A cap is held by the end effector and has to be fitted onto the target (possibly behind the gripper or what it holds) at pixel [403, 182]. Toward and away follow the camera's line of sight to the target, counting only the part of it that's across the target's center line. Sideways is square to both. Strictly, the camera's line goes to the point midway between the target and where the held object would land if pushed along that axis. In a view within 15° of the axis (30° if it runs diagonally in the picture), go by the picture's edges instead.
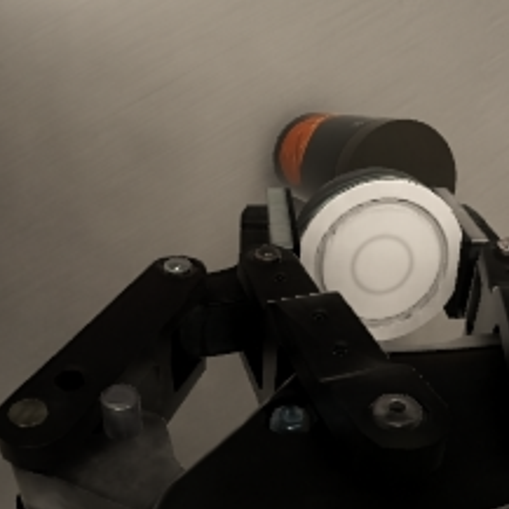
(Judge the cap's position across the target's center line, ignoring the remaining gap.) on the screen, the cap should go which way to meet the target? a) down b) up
b
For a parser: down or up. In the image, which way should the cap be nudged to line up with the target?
up
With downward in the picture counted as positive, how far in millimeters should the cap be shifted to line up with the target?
-20.0 mm
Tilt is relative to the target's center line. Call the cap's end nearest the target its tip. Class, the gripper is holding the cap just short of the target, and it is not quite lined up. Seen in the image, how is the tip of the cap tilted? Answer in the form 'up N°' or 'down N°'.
up 9°
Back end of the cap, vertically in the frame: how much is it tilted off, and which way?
9°, down
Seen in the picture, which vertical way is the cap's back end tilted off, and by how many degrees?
Down, 9°
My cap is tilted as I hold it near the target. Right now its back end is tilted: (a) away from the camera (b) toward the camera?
b
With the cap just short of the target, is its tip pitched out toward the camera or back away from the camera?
Back away from the camera
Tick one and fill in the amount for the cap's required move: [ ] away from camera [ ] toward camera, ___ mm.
Away from camera, 20.6 mm
